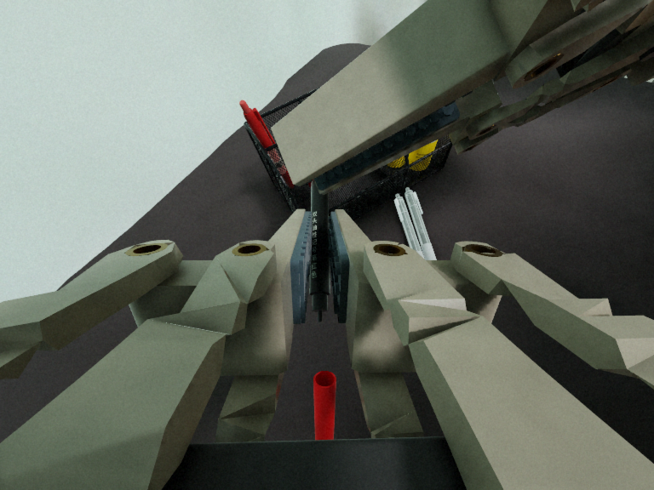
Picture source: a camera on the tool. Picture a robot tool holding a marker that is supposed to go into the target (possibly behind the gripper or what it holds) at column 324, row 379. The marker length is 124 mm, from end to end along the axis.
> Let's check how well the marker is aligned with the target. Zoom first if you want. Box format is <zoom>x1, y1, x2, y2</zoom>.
<zoom>210, 250, 390, 430</zoom>
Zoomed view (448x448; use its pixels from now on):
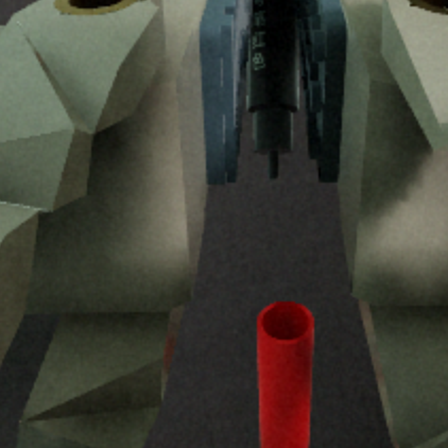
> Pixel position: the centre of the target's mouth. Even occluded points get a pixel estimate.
(285, 321)
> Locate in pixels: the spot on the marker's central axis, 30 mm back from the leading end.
(273, 14)
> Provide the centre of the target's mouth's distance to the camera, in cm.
10.3 cm
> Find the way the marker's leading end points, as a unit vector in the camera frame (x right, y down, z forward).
[0.02, 0.89, -0.46]
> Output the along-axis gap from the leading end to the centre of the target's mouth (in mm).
24 mm
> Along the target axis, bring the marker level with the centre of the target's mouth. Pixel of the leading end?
(272, 313)
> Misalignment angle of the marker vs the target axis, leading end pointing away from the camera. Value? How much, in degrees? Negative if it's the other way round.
-33.2
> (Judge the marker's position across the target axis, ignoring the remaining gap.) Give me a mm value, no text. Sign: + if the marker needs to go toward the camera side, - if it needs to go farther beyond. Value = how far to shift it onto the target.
2
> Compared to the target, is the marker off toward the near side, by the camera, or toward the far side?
Toward the far side, 2 mm.
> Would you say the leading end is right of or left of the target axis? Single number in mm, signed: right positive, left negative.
-2
